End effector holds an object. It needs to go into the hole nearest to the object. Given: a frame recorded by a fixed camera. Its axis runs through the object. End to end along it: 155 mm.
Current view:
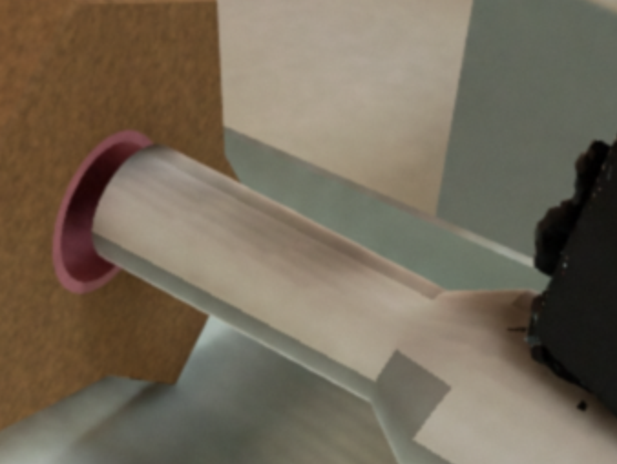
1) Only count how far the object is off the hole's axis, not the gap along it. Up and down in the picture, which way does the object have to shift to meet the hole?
Down
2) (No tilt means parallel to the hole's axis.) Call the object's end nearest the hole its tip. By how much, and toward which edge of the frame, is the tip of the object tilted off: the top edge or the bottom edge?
5° toward the top edge
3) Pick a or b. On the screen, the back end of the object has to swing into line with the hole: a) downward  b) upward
b
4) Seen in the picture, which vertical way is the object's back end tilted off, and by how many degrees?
Down, 5°
